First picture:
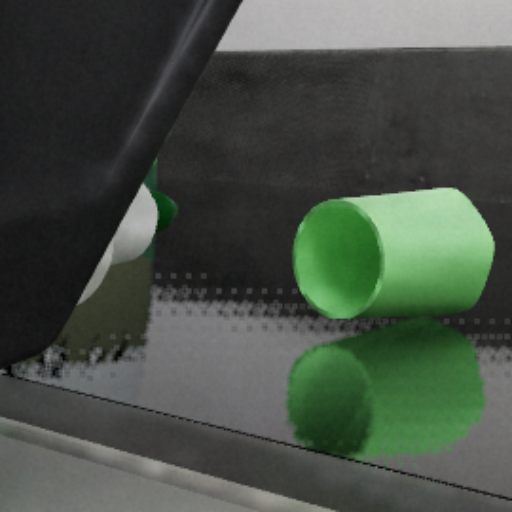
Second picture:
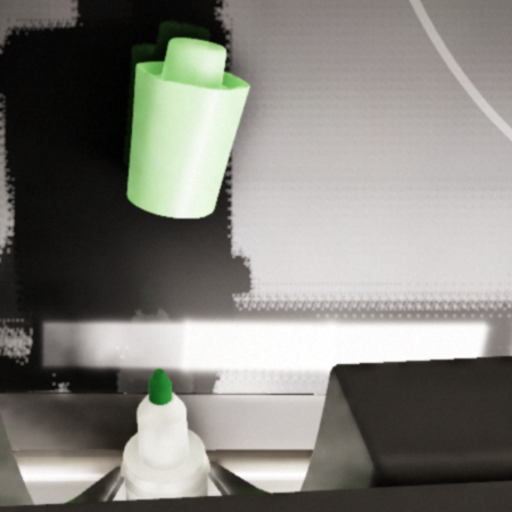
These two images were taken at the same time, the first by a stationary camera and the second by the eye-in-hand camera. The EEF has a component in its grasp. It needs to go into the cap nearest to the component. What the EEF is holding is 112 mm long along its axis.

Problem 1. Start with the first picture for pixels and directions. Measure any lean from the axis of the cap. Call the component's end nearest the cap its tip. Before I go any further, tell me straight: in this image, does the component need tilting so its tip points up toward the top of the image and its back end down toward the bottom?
No

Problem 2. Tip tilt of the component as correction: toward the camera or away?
As correction, the tip should be tilted 12° toward the camera.

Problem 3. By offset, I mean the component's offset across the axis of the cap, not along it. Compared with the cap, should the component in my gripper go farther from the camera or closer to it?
It should go farther from the camera.

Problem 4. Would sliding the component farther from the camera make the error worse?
No

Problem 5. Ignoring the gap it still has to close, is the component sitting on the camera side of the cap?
Yes

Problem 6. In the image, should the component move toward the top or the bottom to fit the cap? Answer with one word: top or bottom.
bottom

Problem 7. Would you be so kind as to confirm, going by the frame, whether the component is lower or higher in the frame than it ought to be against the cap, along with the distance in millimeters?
Higher, 6.6 mm
